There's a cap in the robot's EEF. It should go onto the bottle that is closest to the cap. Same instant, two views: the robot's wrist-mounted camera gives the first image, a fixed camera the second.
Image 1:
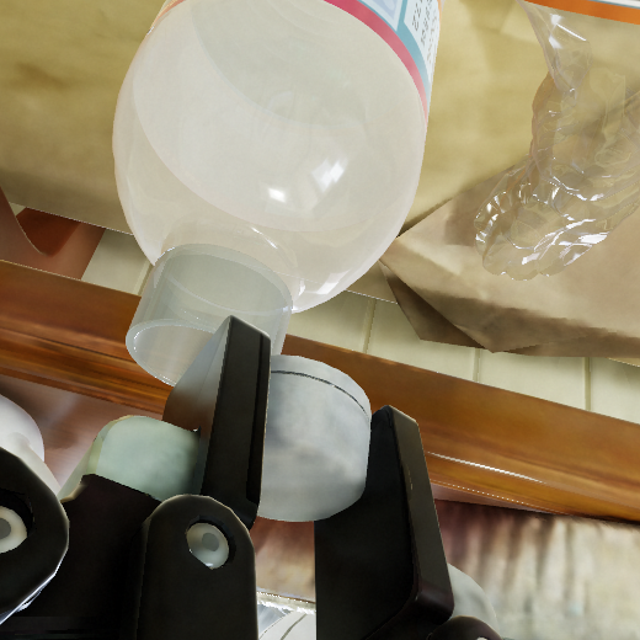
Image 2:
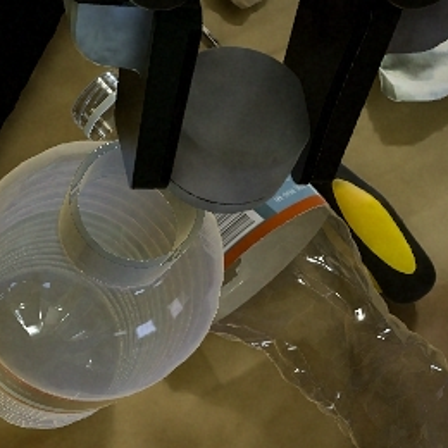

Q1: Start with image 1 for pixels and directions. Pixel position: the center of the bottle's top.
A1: (199, 364)

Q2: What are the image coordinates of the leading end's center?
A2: (292, 405)

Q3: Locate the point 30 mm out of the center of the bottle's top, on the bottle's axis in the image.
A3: (141, 535)

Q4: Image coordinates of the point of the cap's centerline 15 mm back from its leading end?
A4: (279, 482)

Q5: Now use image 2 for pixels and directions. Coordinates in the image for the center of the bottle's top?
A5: (138, 201)

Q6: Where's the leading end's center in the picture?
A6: (218, 153)

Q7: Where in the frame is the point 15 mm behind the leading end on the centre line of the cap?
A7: (240, 104)

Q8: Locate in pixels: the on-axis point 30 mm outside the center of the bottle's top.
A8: (180, 138)

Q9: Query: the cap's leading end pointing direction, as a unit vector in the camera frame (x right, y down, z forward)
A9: [-0.10, 0.38, 0.92]

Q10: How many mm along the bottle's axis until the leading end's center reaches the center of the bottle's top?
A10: 3.5 mm

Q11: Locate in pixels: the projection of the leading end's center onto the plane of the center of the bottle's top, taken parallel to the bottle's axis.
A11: (213, 160)

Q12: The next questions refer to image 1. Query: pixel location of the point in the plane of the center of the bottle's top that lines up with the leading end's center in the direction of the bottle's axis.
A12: (296, 387)

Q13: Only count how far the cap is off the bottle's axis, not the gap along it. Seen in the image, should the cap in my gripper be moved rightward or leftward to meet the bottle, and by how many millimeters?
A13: Leftward, 17.1 mm

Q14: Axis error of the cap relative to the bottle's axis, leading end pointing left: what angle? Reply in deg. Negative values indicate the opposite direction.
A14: 2.4

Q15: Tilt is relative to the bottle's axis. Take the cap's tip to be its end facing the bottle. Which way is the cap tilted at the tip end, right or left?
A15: Left

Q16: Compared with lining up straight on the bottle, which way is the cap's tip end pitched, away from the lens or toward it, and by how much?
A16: Away from the lens, 11.2°

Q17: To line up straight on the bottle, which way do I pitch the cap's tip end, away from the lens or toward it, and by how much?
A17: Toward the lens, 11.2°

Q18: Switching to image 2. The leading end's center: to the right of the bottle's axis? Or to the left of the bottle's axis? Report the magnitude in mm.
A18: Right, 14.6 mm

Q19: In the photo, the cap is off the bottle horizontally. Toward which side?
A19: The right side

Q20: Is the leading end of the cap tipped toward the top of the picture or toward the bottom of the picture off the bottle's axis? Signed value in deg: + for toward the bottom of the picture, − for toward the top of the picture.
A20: 11.1
